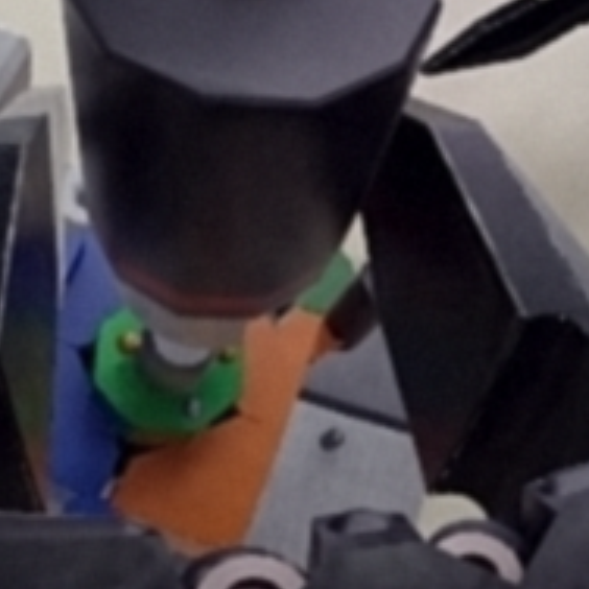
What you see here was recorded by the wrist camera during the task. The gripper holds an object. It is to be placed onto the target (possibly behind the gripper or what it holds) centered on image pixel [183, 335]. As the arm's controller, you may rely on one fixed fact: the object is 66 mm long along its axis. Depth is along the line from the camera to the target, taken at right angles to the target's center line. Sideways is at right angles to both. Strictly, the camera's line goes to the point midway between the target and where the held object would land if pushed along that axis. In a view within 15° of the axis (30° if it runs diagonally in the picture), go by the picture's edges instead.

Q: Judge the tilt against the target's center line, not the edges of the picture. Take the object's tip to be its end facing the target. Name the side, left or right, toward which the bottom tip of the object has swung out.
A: right
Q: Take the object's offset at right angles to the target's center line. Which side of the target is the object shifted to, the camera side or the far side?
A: The far side, 1.7 mm.
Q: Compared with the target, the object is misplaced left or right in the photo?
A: Left
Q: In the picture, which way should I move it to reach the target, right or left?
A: right
